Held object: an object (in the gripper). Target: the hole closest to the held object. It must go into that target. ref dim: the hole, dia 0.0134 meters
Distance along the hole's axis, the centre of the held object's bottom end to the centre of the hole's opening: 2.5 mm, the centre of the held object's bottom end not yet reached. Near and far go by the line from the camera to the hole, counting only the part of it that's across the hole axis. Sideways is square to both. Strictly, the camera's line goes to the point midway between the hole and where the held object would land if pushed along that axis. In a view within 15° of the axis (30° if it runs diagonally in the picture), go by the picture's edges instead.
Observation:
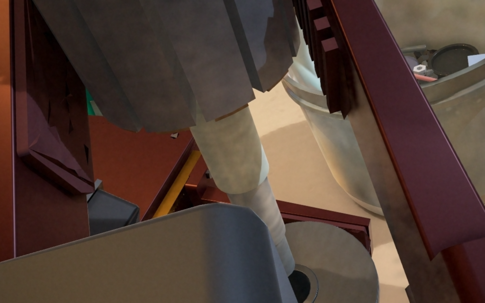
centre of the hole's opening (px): (289, 289)
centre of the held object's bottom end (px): (280, 267)
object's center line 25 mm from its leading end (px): (260, 219)
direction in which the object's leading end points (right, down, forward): [0.28, 0.72, 0.64]
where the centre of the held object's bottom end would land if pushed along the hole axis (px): (283, 272)
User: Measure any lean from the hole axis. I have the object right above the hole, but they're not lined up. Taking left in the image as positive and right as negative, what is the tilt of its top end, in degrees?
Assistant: -5°
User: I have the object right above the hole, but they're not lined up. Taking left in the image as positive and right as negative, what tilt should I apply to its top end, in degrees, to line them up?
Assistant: 5°
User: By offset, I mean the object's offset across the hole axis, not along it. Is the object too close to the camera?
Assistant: No.
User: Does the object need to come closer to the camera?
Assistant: Yes.
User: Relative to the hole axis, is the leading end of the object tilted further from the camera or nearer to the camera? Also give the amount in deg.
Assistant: 4° further
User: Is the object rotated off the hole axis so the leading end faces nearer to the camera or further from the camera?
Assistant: further
